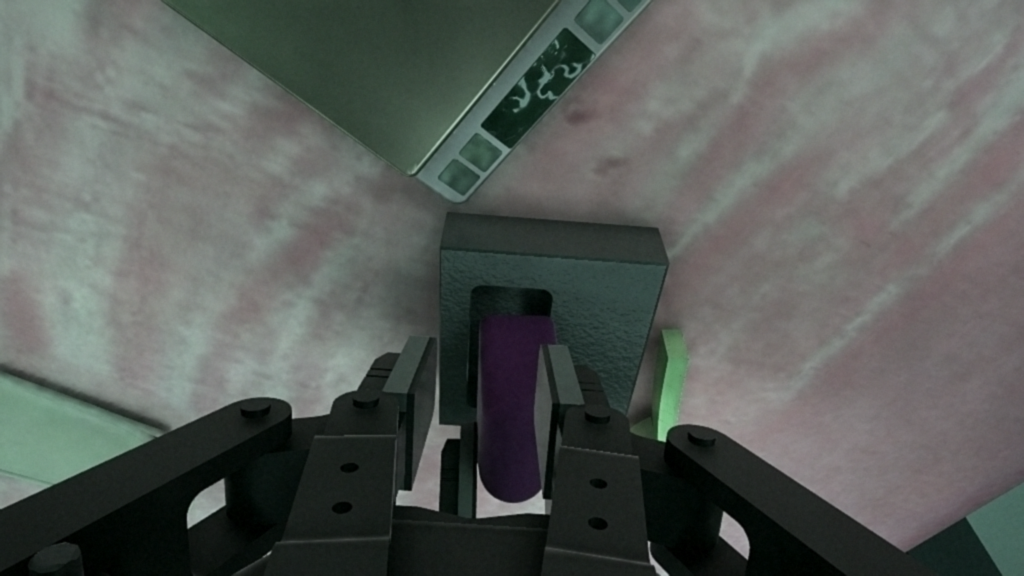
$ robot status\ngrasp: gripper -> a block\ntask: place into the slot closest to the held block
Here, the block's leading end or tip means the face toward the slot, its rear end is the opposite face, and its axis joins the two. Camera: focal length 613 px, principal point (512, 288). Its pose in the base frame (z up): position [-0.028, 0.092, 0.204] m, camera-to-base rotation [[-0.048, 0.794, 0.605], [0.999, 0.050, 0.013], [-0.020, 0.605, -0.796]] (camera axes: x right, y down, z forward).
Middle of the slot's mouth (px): (506, 353)
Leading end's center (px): (512, 377)
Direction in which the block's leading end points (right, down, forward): [-0.04, -0.60, 0.80]
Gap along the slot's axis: 8 mm
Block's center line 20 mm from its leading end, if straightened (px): (511, 416)
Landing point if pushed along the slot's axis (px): (513, 362)
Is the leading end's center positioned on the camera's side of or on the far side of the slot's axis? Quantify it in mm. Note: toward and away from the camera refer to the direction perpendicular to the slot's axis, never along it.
5 mm to the far side
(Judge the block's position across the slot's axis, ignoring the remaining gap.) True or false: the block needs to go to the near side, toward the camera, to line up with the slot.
True
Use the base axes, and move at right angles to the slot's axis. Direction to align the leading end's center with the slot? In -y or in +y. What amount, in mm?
3 mm -y
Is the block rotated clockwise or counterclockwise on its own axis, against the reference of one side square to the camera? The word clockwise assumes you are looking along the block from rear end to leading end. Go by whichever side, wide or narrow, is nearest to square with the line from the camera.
Clockwise
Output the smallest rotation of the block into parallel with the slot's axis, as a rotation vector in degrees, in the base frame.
[4, 1, 0]
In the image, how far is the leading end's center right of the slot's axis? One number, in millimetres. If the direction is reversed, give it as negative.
3
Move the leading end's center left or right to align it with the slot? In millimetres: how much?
3 mm left
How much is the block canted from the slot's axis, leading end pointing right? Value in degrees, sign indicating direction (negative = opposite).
-4
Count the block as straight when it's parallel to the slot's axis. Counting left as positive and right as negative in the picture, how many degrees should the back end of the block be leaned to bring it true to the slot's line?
4°
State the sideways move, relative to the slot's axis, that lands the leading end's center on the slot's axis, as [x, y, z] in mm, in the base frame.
[-4.8, -3.1, 0.0]
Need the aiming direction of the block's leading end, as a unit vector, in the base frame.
[0.01, -0.06, -1.00]
